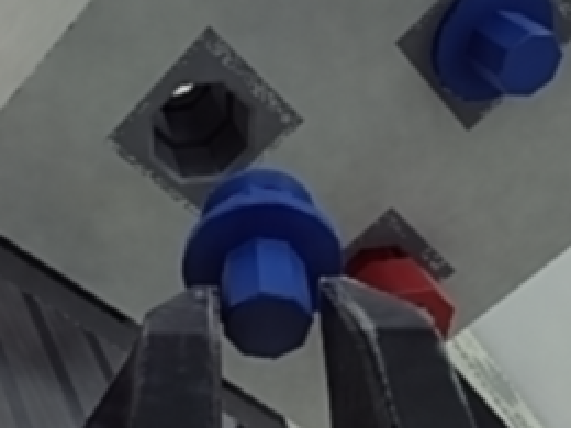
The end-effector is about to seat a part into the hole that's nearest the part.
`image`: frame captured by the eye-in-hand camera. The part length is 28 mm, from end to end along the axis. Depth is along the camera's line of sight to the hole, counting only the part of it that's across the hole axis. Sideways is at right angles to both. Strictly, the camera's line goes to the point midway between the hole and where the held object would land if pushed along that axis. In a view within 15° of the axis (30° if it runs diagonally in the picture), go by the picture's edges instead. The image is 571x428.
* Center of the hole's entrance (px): (202,133)
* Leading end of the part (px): (256,213)
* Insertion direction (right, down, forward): [-0.17, -0.61, 0.78]
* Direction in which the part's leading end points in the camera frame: [0.02, -0.64, 0.77]
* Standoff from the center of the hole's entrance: 32 mm
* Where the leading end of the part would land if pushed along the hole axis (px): (215,130)
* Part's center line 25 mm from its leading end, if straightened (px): (303,306)

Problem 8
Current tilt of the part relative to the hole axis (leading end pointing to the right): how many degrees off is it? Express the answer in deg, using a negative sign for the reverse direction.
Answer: 11

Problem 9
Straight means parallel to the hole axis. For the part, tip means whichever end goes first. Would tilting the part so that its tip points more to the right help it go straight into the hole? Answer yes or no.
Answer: no
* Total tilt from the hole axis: 11°
